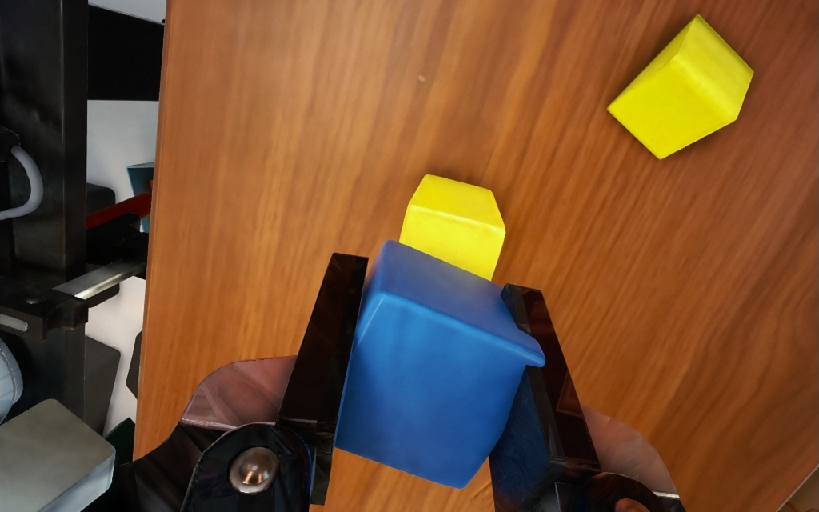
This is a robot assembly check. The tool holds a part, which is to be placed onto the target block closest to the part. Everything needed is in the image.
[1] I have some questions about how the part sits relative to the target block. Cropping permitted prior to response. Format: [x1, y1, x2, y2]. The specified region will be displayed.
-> [270, 110, 570, 410]
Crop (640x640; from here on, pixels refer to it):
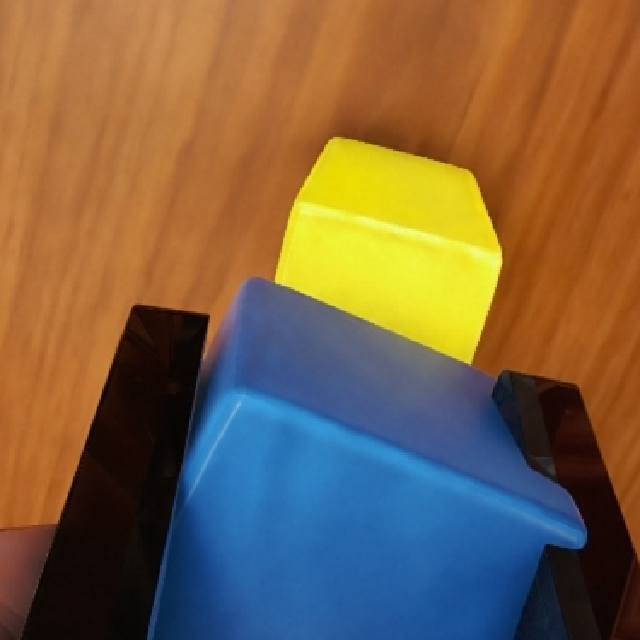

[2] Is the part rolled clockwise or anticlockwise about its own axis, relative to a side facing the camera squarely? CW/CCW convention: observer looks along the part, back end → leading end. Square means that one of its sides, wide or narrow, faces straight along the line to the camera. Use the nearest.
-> clockwise

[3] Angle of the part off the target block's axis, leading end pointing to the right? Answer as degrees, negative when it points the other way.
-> -7

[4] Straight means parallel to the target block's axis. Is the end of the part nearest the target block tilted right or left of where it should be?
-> left

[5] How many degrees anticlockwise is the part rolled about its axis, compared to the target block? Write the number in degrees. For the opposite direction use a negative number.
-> -12

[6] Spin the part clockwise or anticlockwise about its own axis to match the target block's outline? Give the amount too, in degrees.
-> anticlockwise, 12°

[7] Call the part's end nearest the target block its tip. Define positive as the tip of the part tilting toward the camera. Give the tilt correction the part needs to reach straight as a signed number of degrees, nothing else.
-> 2

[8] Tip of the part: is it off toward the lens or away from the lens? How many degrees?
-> Away from the lens, 2°

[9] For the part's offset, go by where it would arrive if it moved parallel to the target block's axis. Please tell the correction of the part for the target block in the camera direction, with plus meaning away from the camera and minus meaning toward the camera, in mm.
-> -3.6 mm

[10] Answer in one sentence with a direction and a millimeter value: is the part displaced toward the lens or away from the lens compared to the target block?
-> It is displaced 3.6 mm away from the lens.

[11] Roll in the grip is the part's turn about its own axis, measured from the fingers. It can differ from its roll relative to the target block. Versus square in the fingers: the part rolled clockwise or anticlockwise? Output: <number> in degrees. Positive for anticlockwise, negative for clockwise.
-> -13

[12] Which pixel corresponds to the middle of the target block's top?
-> (372, 328)

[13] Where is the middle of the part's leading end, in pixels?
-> (316, 440)

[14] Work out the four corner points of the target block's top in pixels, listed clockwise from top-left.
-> (292, 199), (509, 254), (445, 447), (247, 395)

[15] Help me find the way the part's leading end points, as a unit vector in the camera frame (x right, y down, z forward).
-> [-0.01, -0.31, 0.95]

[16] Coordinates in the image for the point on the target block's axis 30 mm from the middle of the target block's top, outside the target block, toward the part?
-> (360, 429)

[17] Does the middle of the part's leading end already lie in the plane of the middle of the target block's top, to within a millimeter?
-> no

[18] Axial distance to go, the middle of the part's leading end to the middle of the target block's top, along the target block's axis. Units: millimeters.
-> 27.5 mm

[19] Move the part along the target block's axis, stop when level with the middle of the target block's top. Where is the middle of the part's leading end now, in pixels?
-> (336, 347)
